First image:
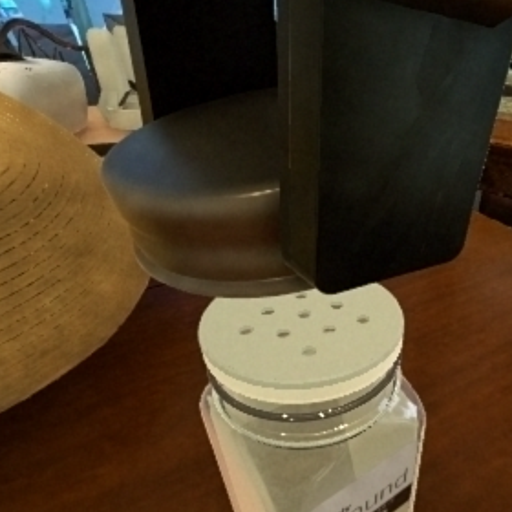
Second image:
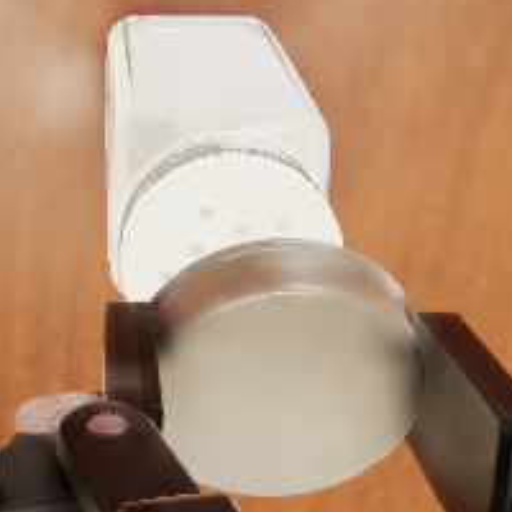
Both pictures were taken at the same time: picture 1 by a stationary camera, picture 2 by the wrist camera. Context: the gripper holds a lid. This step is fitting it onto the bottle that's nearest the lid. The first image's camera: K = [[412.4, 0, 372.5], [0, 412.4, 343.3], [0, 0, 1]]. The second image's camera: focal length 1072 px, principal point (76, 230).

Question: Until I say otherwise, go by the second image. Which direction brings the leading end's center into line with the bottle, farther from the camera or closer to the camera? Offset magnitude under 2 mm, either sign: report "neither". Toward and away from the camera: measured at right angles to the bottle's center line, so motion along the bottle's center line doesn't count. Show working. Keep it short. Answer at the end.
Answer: The second image: leading end at (270, 350), bottle at (232, 268)
The first image: leading end at (287, 209), bottle at (304, 313)
Let g be the gap along the axis, d the offset away from the second image's camera, and s the offset to the right in the second image
s ≈ 2.5 mm
In the second image it looks 14.1 mm out along the axis: 0.46 g + 0.89 d - 0.01 s = 14.1
In the first image it looks 16.2 mm out along the axis: 0.83 g - 0.4 d - 0.38 s = 16.2
Solving: g = 22.7 mm, d = 4.2 mm
Answer: closer

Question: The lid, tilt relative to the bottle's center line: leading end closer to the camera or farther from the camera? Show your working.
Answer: If it were straight, the lid would be seen about 32° from end-on
It's seen about 42° from end-on
Its back end leans 42 - 32 = 10° farther from the camera, so its leading end points closer to the camera
Answer: closer
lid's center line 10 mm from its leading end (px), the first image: (270, 140)
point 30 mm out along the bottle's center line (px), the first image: (289, 150)
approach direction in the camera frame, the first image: [-0.03, 0.79, 0.62]
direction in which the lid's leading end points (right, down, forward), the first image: [0.09, 0.70, 0.70]
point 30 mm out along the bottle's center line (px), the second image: (255, 356)
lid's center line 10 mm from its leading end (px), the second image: (280, 393)
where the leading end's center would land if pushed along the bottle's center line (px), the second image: (251, 284)
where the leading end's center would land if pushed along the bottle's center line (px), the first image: (299, 328)
